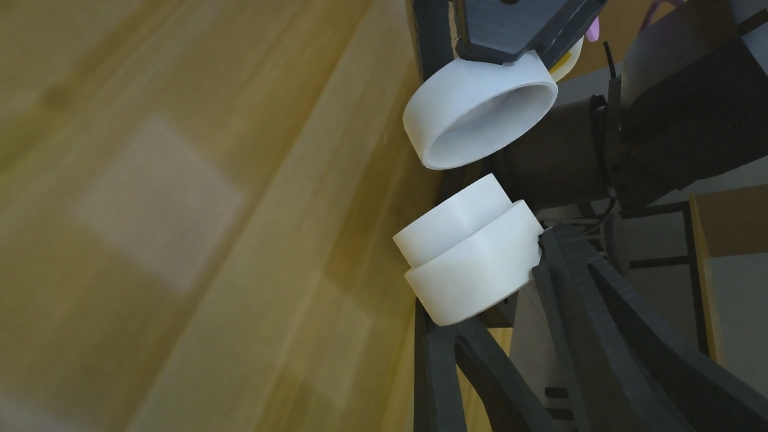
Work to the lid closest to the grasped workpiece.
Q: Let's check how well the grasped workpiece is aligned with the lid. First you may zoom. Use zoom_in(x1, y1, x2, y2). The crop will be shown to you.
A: zoom_in(240, 0, 650, 410)
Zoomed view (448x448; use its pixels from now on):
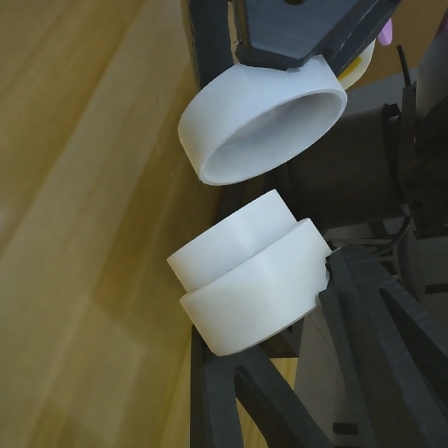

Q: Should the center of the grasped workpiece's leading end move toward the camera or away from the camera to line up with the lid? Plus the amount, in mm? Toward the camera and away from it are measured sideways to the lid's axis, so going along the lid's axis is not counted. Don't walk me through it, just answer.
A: 9.5 mm toward

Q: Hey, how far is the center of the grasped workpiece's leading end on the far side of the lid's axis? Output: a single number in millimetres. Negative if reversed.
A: 9.5

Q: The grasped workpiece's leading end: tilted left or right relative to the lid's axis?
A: left

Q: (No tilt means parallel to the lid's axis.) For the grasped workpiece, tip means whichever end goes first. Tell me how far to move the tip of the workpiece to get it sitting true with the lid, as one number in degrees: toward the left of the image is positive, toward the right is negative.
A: -6°

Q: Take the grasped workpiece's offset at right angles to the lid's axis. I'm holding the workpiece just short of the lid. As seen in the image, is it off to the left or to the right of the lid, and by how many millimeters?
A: To the left, 17.9 mm

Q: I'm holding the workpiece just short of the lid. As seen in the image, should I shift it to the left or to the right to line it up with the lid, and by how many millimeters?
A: To the right, 17.9 mm

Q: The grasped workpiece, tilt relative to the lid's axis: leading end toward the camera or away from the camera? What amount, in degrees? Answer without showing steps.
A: 13 degrees toward

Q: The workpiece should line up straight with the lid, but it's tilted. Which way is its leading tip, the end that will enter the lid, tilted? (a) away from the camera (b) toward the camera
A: b
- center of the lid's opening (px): [272, 142]
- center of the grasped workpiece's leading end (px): [220, 225]
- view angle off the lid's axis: 70 degrees
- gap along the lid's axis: 8.1 mm
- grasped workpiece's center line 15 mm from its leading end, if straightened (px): [250, 284]
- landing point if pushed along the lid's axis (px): [204, 194]
